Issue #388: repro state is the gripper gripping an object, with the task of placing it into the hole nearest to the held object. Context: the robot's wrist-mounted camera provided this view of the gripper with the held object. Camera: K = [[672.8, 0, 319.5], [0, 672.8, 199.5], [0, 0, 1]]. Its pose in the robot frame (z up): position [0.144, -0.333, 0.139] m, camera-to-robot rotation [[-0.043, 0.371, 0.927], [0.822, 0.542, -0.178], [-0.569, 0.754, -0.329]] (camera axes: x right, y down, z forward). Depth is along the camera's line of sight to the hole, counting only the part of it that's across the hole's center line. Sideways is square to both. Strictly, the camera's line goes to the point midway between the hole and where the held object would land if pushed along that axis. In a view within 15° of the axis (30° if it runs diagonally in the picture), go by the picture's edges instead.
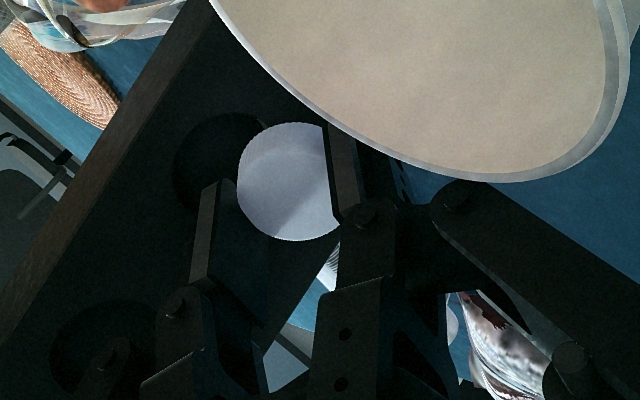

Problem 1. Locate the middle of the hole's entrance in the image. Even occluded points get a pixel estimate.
(228, 169)
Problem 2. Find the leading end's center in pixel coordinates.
(296, 171)
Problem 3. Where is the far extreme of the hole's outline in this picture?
(267, 198)
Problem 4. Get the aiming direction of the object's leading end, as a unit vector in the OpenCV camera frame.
[-0.02, -0.59, 0.81]
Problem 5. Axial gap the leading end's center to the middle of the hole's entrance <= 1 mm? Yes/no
No
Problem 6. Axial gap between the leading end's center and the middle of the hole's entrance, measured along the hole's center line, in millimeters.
18.3 mm
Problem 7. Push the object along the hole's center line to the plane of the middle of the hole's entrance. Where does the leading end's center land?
(267, 151)
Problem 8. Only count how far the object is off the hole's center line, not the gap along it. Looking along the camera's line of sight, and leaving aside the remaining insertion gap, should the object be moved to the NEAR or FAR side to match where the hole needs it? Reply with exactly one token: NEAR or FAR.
NEAR
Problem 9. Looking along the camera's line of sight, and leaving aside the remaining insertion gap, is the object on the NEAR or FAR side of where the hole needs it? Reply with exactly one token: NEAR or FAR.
FAR
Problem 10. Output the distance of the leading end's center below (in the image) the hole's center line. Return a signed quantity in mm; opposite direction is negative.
-11.2
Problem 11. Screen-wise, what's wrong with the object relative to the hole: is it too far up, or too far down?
It's too far up on the screen.
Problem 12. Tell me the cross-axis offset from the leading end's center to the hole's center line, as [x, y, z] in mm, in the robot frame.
[-1.6, -5.5, 11.9]
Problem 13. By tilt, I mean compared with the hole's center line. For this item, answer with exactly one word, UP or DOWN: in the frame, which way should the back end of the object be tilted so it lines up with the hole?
UP
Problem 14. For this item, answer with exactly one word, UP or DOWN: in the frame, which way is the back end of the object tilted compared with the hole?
DOWN
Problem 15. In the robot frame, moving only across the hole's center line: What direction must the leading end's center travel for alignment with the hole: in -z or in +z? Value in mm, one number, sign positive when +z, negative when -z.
+11.9
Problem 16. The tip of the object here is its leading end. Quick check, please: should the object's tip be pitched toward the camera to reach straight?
Yes
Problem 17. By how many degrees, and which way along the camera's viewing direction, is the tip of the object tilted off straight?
12° away from the camera
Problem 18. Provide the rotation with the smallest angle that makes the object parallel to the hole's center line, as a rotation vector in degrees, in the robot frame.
[-24, -18, -5]
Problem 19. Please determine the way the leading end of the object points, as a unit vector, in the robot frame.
[0.53, -0.48, -0.70]
